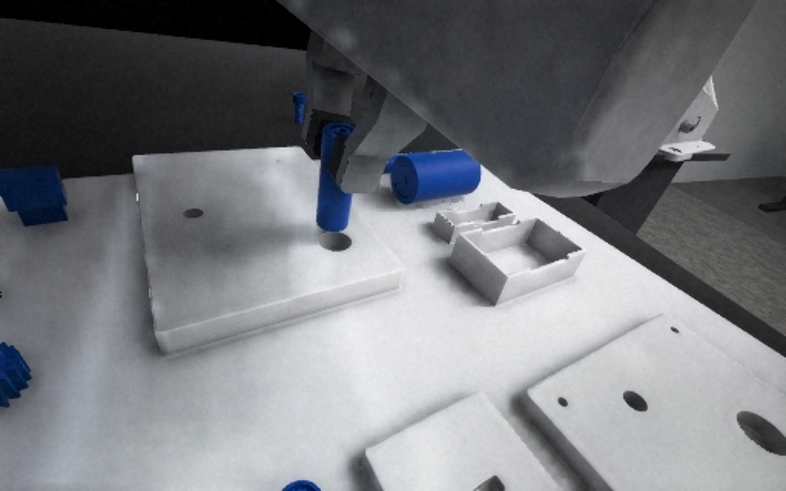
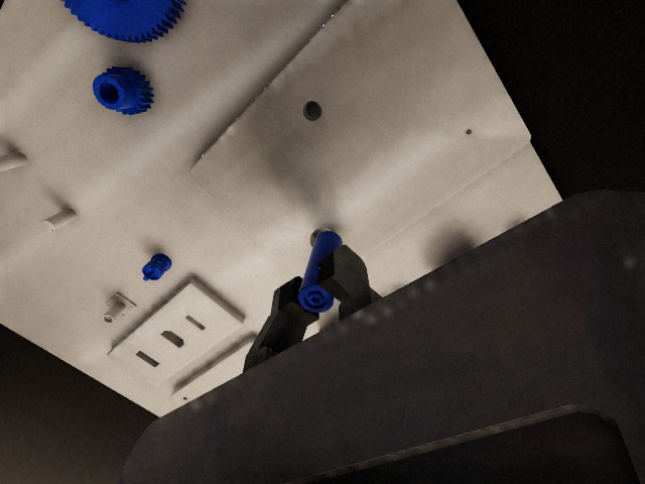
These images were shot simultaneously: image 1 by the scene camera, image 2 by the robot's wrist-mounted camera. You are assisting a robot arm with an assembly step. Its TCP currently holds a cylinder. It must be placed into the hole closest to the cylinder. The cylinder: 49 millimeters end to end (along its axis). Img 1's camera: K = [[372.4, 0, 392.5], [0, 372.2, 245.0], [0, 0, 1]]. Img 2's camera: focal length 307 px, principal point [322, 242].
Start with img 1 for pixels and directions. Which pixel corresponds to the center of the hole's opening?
[335, 240]

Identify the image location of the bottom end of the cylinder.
[332, 222]

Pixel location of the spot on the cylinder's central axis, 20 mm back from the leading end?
[335, 189]

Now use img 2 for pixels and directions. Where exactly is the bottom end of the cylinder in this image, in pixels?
[328, 242]

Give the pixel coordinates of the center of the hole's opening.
[323, 240]

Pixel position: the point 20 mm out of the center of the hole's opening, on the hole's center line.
[322, 257]

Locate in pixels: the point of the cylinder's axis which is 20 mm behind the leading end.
[324, 262]

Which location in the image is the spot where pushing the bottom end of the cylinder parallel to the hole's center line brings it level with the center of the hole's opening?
[329, 236]

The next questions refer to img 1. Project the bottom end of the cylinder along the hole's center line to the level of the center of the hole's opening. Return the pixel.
[331, 236]

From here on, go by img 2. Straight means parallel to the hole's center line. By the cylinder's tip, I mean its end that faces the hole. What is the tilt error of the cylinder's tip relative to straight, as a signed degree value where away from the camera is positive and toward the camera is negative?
-3°

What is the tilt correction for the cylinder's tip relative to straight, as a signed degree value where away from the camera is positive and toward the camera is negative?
+3°

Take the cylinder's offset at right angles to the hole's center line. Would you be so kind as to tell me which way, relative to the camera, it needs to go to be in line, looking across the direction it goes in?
Away from the camera

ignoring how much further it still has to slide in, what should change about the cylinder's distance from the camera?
make it farther

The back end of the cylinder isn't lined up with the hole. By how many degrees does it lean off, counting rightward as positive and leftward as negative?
-5°

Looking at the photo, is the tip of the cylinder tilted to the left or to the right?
To the right.

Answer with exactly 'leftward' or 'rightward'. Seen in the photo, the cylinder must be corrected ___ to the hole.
leftward

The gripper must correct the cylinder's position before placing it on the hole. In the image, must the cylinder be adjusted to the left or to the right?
To the left

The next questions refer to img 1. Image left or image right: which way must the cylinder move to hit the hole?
Image right

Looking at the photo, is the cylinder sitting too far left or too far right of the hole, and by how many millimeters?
Too far left, 2.3 mm
